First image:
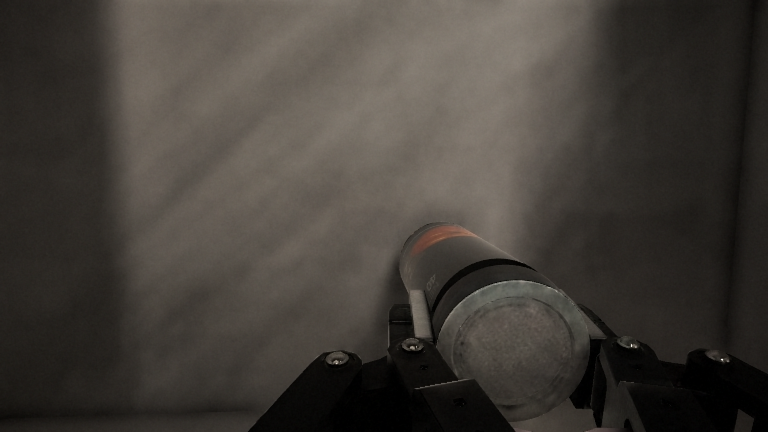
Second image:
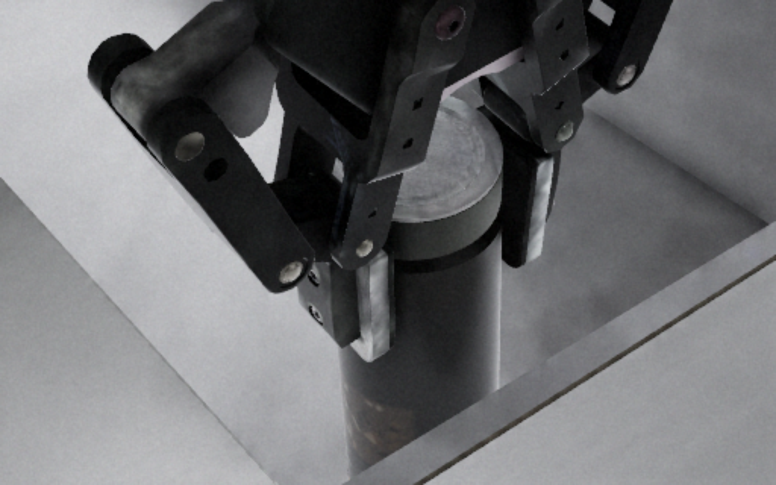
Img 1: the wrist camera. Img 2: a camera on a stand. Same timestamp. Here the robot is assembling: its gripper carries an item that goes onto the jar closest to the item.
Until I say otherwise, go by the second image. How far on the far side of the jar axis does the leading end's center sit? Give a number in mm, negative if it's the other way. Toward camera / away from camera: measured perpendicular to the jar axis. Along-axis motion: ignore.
-0.2

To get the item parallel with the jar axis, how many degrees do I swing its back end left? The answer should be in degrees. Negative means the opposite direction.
1

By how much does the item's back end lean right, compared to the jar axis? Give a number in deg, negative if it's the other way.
1

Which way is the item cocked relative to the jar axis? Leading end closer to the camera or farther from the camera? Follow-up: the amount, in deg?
farther, 7°
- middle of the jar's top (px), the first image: (495, 324)
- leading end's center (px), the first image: (501, 332)
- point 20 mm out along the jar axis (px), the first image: (519, 350)
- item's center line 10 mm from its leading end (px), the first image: (510, 349)
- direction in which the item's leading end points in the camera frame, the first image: [-0.01, -0.22, 0.97]
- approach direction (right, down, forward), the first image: [-0.07, -0.11, 0.99]
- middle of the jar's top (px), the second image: (413, 214)
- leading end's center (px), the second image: (411, 192)
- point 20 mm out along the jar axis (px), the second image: (410, 143)
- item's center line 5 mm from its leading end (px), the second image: (410, 176)
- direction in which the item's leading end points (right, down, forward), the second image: [0.02, 0.67, 0.74]
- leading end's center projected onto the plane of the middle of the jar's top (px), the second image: (411, 214)
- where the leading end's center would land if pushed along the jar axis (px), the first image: (494, 324)
